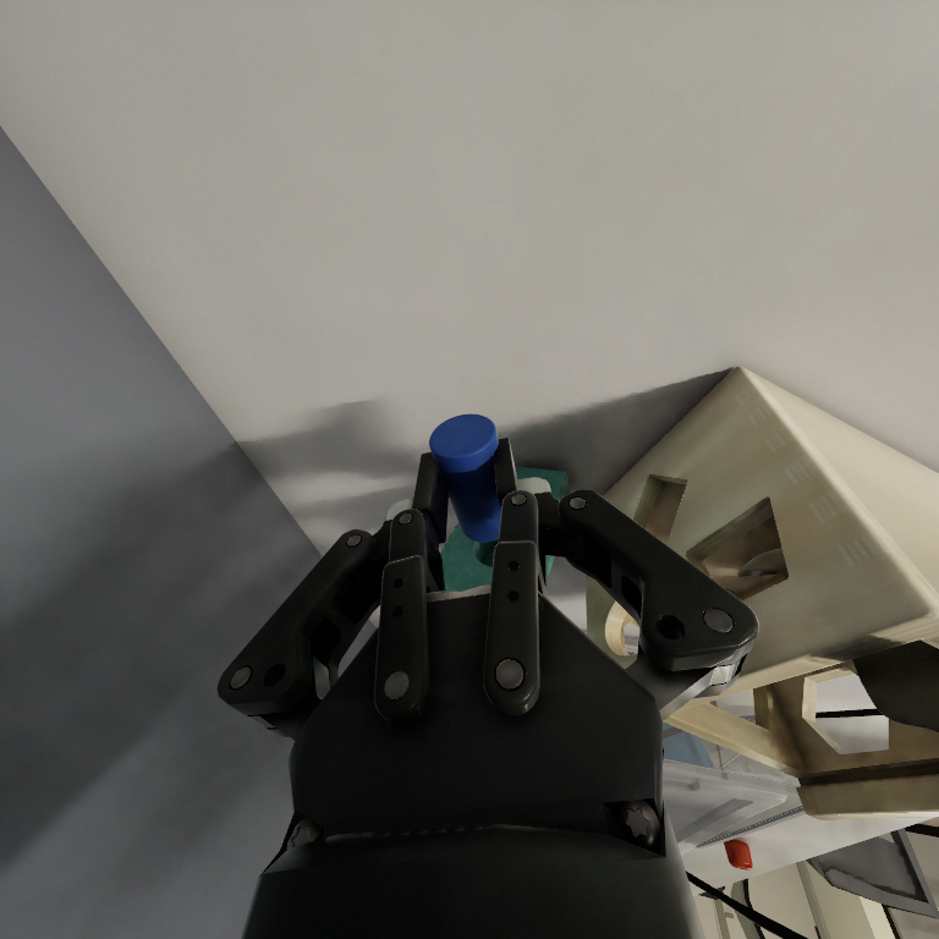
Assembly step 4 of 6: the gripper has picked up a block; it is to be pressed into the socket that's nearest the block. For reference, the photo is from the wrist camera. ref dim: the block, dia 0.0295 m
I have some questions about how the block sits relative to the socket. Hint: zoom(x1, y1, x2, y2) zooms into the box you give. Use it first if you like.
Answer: zoom(380, 370, 620, 610)
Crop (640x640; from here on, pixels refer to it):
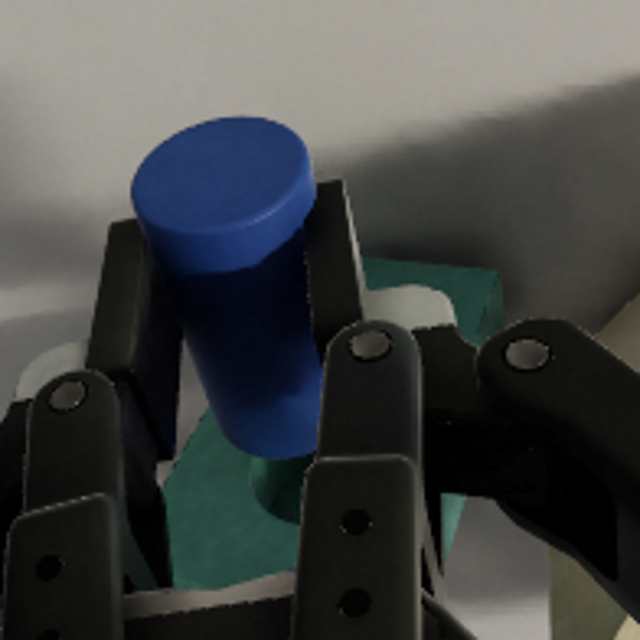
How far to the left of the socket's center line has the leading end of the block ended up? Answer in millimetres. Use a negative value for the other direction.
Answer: 2.8
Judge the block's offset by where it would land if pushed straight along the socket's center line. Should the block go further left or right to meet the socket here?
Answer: right
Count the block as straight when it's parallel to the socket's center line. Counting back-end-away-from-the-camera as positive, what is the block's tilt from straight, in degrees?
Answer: -5 degrees
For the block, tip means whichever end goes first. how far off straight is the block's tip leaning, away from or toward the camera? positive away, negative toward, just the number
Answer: +5°
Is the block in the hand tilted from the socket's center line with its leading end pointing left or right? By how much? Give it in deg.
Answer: 0 deg
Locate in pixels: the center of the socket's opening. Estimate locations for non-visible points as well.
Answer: [318, 465]
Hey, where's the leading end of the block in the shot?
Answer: [286, 399]
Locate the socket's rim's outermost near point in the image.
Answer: [335, 522]
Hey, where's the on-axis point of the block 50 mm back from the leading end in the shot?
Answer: [231, 215]
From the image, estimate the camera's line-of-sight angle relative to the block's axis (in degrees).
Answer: 39 deg
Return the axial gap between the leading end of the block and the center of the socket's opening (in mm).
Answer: 21.8 mm
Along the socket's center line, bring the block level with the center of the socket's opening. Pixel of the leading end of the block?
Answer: [306, 468]
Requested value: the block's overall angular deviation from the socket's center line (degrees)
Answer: 5 deg
